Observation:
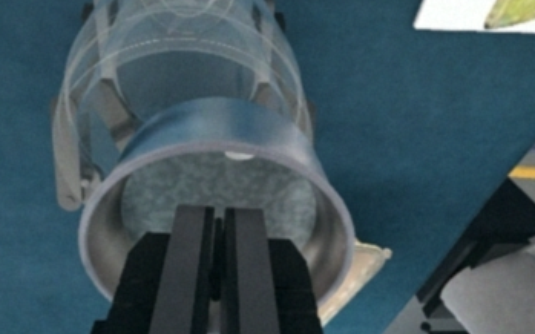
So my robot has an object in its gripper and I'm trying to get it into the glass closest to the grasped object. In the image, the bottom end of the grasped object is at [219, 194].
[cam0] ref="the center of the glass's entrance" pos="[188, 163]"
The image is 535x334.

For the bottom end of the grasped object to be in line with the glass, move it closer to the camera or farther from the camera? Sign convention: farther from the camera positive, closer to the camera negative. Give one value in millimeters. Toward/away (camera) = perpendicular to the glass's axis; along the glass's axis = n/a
-3
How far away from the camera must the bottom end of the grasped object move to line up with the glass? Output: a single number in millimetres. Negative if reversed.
-3
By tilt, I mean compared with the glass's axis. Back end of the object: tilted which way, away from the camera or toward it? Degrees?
Toward the camera, 6°
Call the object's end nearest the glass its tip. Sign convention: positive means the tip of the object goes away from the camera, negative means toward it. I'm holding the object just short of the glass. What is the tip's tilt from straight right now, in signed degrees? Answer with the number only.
6
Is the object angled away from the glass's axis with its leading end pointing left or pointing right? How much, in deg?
5° right
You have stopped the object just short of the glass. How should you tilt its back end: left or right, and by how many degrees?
Right, 5°
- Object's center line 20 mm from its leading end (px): [217, 256]
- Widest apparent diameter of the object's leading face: 204 px
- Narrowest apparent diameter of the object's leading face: 166 px
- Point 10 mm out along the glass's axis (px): [188, 191]
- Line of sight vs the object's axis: 37°
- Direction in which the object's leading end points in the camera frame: [0.00, -0.61, 0.79]
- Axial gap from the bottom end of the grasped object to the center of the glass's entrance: 8 mm
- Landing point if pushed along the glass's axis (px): [217, 173]
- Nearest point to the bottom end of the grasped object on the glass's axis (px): [188, 184]
